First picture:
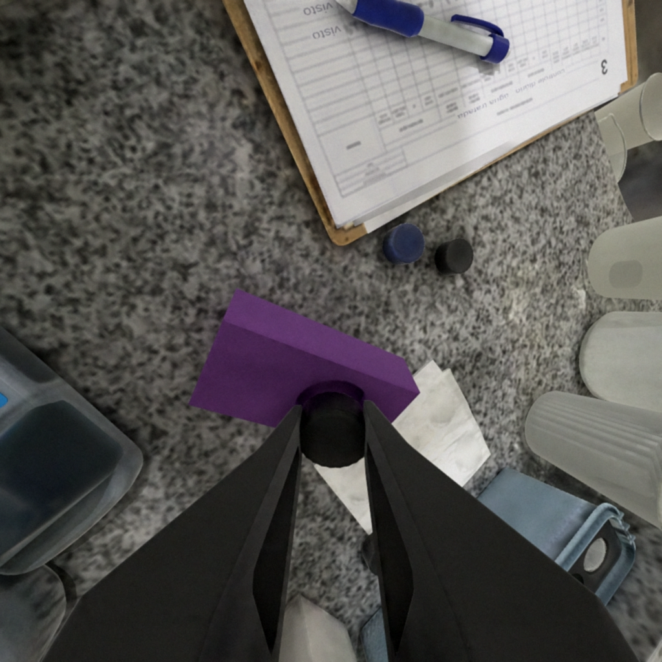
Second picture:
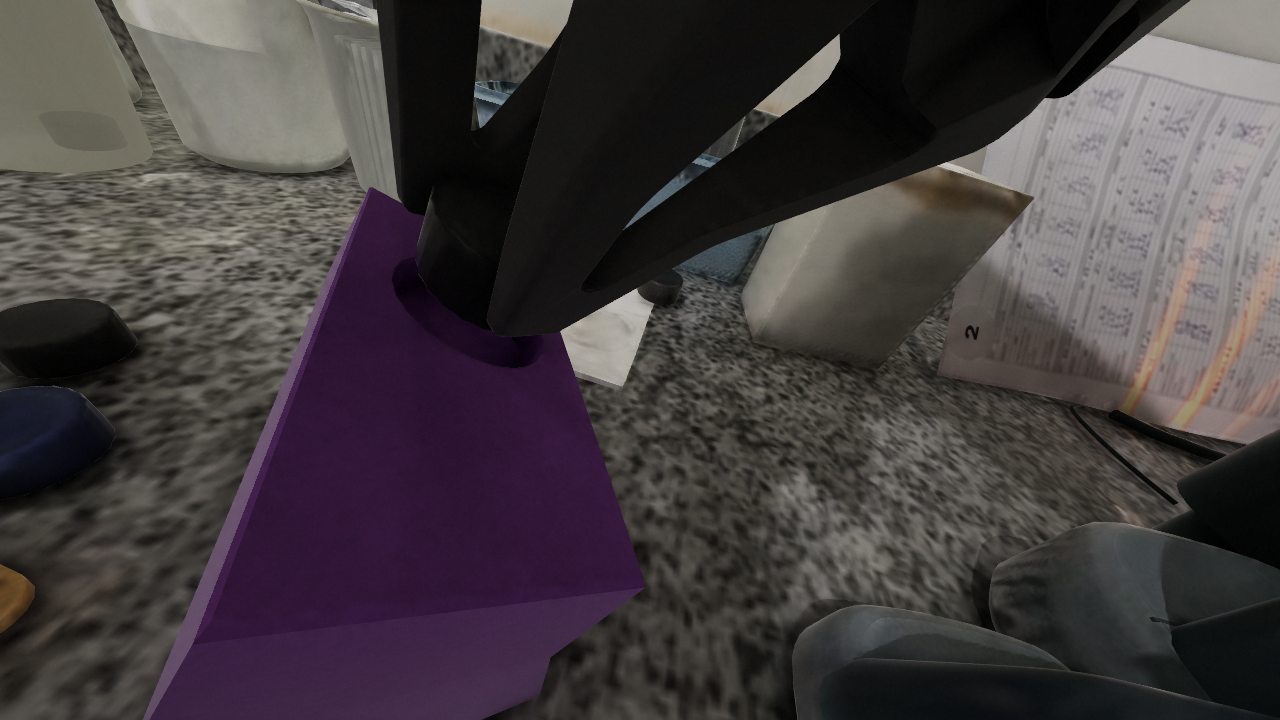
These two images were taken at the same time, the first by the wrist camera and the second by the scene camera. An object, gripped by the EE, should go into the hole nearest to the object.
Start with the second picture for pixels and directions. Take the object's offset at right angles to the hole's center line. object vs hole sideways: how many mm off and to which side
0.7 mm, left
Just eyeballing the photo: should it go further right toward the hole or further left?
It should go further right.
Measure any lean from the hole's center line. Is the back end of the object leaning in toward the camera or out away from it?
toward
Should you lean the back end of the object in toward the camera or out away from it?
away
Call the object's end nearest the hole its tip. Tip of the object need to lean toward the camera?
Yes
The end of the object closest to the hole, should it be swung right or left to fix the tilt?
It should be swung left.
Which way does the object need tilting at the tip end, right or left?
Left
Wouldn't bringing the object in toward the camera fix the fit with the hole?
No
